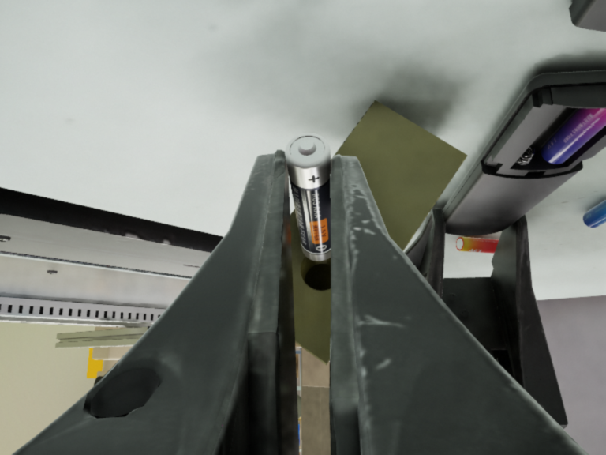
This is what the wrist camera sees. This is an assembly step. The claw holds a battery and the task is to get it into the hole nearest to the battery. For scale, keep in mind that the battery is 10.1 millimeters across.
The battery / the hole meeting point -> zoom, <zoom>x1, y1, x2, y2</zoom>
<zoom>240, 180, 400, 340</zoom>
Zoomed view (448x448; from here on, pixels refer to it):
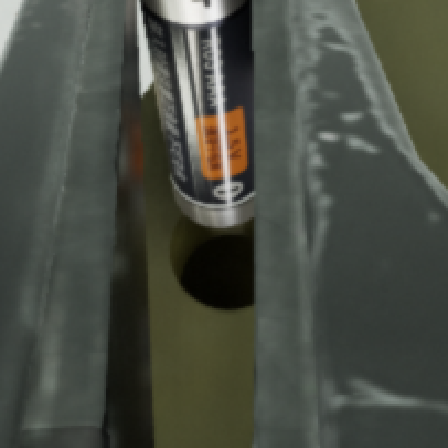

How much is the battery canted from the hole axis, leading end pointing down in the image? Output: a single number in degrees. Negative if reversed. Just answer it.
18

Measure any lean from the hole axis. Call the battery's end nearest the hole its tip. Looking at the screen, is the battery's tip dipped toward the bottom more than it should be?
Yes

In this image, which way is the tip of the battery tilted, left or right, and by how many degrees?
Right, 2 degrees

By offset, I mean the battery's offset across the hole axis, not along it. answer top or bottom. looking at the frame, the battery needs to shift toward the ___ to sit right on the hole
bottom

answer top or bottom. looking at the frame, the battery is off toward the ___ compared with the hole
top

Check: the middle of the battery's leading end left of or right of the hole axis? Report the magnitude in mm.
left, 1 mm

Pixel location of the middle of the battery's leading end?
(221, 188)

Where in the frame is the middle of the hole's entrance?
(228, 250)

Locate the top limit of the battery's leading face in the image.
(222, 147)

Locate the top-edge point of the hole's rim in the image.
(227, 192)

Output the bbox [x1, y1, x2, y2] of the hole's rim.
[169, 193, 287, 309]

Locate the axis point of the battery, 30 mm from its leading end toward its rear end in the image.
(200, 10)

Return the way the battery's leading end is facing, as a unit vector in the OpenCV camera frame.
[0.09, 0.54, 0.83]

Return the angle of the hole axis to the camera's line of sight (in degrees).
10 degrees

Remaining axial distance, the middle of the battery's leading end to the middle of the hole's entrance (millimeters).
Hard to tell from nearly end-on: probably 0 to 8 mm. A look from the side would help.

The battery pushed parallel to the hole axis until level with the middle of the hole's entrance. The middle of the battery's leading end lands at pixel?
(222, 199)

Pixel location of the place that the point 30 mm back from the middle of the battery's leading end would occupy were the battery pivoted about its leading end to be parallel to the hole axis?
(214, 111)
